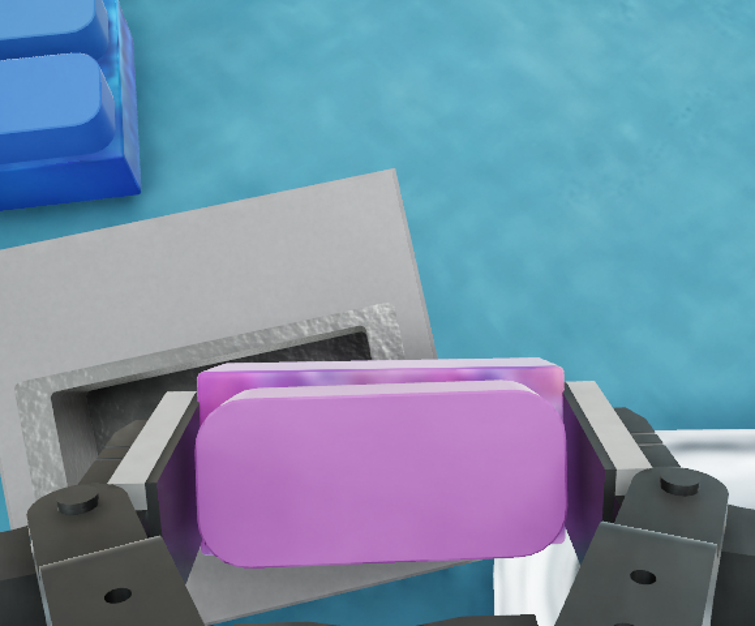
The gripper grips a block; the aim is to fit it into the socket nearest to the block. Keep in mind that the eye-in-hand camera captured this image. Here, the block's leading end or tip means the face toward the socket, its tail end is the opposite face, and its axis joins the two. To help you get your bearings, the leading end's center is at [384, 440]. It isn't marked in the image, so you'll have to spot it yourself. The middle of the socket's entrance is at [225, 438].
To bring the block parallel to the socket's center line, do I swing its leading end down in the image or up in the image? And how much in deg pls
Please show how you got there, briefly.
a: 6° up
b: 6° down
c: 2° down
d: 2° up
Leading end at [384, 440]
30 mm back along its center line: [387, 471]
If it were straight, that would be at [387, 452]
The difference has a component of 18.4 px down in the image
At about 6.42 px/mm, that's 18.4 / 6.42 = 2.9 mm
Its tail end leans asin(2.9 / 30) = 6° that way, so its leading end points up in the image
So: b
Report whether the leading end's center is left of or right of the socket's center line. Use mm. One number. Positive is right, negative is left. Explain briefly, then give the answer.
Leading end at [384, 440], socket at [225, 438]
Gap along the axis ≈ 7.6 mm
Pushed straight in, it lands at [383, 437]
Its miss has a component of 158.4 px right
Scale that way ≈ 5.03 px/mm
Offset = 158.4 / 5.03 = 31.5 mm
So: 31.5
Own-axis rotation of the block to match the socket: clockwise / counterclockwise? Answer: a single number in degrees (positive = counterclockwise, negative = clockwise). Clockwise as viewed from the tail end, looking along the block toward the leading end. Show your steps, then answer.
Across its leading end, its midline runs from [222, 443] to [543, 436]
Matched to the socket, that would run from [226, 475] to [539, 405]
So it's rolled about 11° clockwise
So: 11
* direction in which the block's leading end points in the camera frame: [-0.05, -0.02, 1.00]
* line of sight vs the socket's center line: 10°
